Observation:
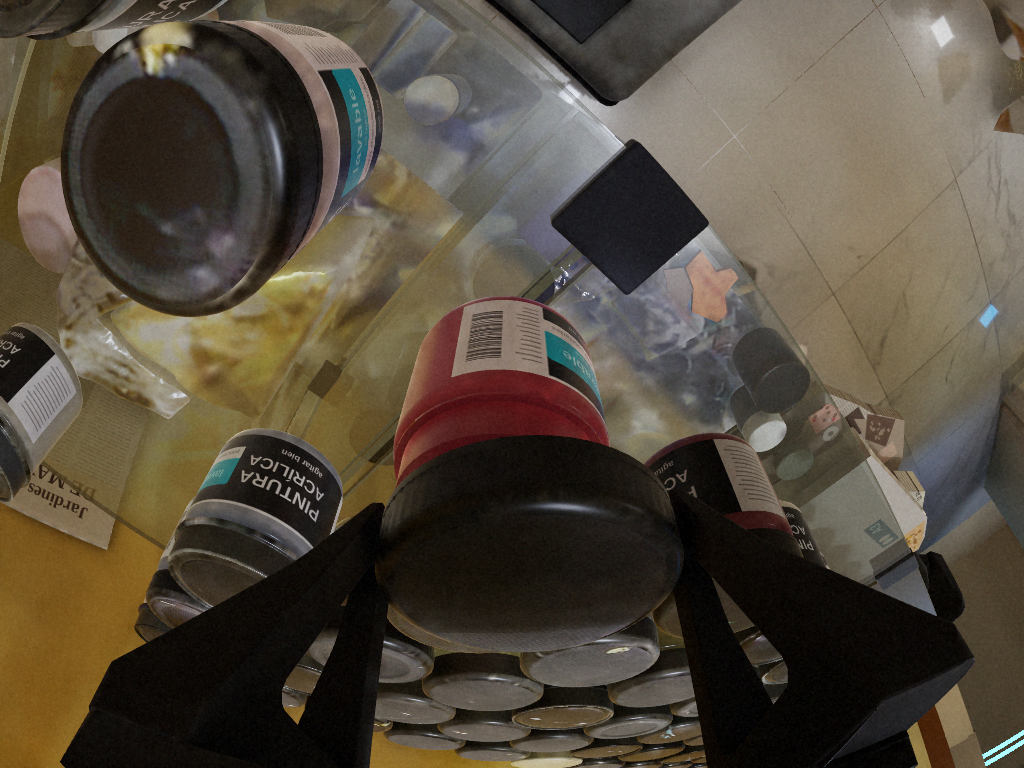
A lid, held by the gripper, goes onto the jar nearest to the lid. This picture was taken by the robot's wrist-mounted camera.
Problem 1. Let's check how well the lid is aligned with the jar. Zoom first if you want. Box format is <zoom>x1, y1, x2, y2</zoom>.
<zoom>290, 240, 770, 720</zoom>
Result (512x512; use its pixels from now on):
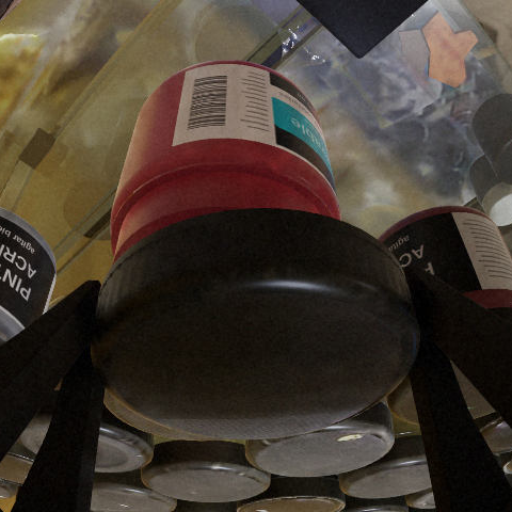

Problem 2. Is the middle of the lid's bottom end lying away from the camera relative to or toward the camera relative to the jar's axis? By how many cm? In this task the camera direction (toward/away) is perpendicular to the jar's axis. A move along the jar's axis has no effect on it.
1.43 cm toward
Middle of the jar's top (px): [224, 290]
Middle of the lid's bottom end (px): [254, 323]

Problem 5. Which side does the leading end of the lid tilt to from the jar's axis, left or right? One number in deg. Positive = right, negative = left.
-1
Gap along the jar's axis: 2.10 cm
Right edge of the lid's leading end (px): [403, 315]

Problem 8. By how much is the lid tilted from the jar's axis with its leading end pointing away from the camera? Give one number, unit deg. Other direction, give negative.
1

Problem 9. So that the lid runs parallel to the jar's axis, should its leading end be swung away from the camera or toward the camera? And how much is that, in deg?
1° toward
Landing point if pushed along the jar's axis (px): [252, 254]
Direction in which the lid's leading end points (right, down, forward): [-0.02, -0.59, 0.81]
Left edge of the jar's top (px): [111, 286]
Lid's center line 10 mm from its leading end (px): [256, 360]
